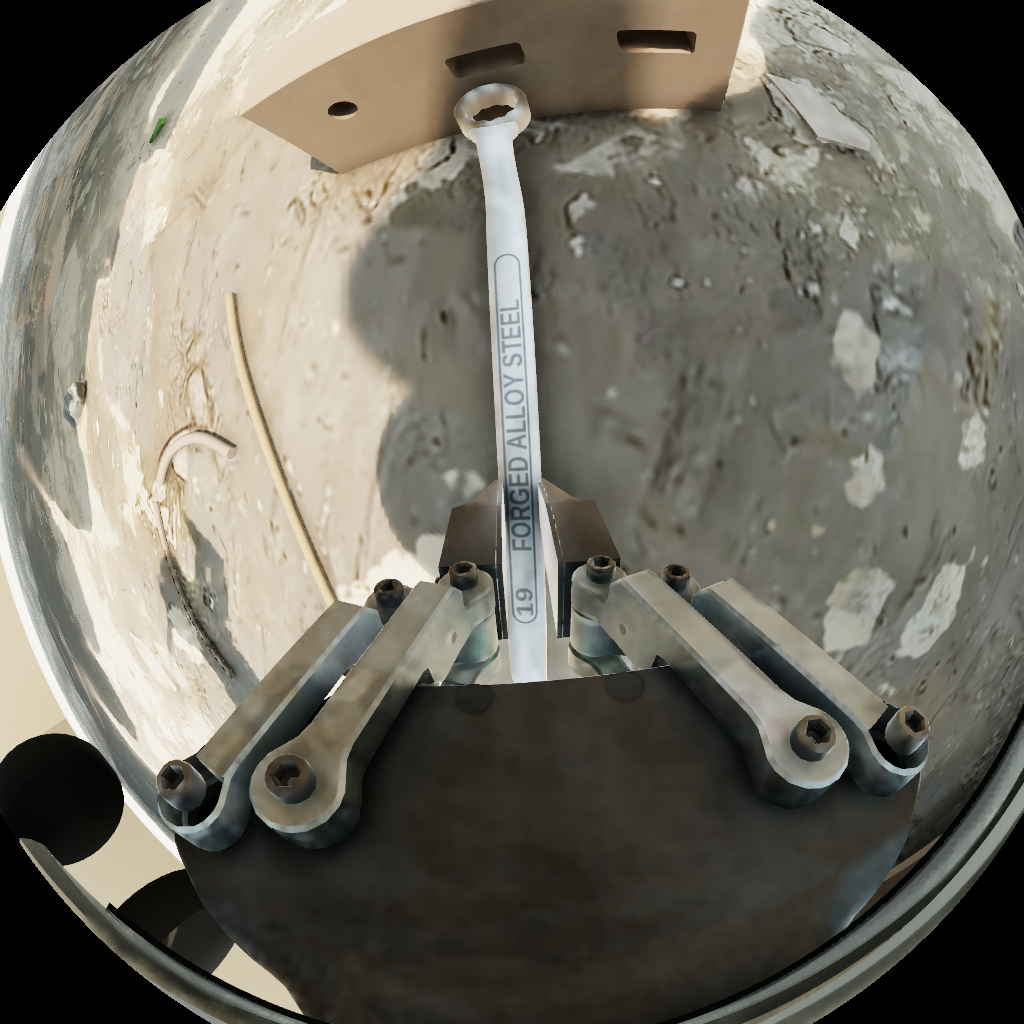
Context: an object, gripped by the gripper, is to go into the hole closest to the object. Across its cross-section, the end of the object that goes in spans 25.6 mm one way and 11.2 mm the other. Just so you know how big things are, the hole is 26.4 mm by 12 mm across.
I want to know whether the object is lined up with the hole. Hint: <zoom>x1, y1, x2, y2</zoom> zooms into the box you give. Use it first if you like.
<zoom>310, 0, 630, 320</zoom>
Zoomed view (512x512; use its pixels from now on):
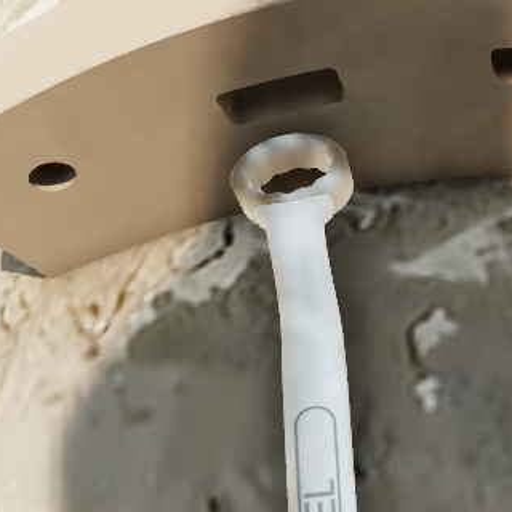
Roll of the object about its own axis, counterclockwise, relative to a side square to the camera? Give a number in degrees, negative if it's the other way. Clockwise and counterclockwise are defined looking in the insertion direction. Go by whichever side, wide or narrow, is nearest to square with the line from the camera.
+11.1
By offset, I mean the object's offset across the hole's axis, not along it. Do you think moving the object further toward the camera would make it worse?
No
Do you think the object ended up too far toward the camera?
No
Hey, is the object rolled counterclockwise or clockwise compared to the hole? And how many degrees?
4.6° clockwise
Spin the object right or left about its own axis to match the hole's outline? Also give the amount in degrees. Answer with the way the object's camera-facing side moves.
4.6° left
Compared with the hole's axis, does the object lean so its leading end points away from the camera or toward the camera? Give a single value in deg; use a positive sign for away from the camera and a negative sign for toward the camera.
+4.3
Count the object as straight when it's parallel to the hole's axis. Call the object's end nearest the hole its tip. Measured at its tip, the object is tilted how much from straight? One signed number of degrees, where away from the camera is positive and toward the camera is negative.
+4.3°
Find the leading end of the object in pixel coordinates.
(290, 147)
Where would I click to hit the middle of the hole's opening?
(281, 96)
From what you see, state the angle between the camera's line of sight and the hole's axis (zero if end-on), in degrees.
40.8
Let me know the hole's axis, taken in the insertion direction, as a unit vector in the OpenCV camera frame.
[-0.06, -0.97, -0.24]
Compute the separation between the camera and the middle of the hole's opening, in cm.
17.2 cm
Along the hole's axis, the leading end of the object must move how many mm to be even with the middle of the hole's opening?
5.1 mm
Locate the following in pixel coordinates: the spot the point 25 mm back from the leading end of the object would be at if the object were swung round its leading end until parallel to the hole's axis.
(295, 219)
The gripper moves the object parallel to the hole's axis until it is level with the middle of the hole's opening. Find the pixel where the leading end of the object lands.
(289, 134)
